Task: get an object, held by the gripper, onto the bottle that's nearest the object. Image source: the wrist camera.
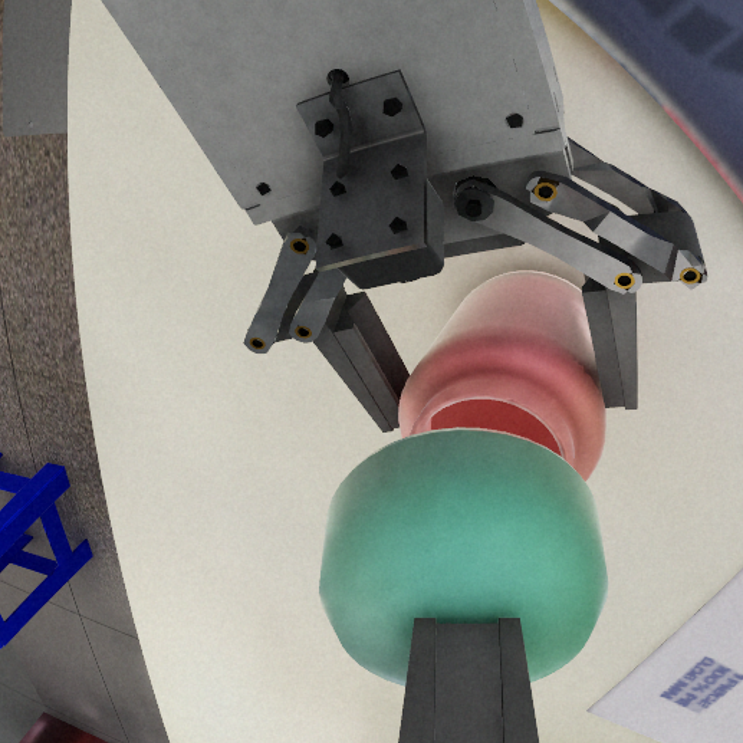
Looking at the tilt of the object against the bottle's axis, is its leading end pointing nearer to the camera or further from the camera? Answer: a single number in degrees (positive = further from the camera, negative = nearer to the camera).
-4

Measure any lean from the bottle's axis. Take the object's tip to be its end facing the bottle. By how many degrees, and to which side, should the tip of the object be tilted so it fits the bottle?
14° to the right

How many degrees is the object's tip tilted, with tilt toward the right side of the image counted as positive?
-14°

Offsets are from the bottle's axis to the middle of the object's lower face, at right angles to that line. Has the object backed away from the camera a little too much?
No

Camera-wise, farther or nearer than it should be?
Nearer

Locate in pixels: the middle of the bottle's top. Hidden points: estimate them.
(487, 464)

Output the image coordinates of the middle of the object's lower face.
(462, 528)

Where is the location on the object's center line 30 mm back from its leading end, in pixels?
(464, 616)

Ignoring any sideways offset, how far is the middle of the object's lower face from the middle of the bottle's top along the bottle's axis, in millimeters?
47 mm

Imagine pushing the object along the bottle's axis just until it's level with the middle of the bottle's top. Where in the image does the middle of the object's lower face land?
(492, 442)

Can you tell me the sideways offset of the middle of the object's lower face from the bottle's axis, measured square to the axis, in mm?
9 mm
